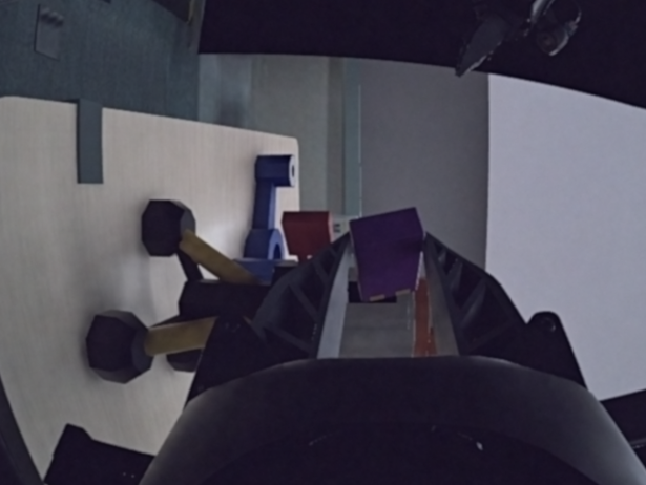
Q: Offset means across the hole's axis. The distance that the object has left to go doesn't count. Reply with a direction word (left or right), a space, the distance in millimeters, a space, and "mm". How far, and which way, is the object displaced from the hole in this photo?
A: right 7.4 mm

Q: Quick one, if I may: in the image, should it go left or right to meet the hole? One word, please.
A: left

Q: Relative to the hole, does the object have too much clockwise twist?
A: No.

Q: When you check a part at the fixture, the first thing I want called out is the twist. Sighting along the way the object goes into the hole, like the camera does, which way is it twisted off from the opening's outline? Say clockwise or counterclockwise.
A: counterclockwise

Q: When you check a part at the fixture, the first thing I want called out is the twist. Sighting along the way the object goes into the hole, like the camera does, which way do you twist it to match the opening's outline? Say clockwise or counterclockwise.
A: clockwise

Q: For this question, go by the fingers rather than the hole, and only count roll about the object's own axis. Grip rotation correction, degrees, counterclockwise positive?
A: -14°

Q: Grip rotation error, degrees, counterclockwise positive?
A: +14°

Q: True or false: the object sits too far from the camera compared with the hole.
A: False

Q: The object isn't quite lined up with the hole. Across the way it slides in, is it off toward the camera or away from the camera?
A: toward

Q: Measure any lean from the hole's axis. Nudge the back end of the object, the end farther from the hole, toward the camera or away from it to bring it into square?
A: Away from it
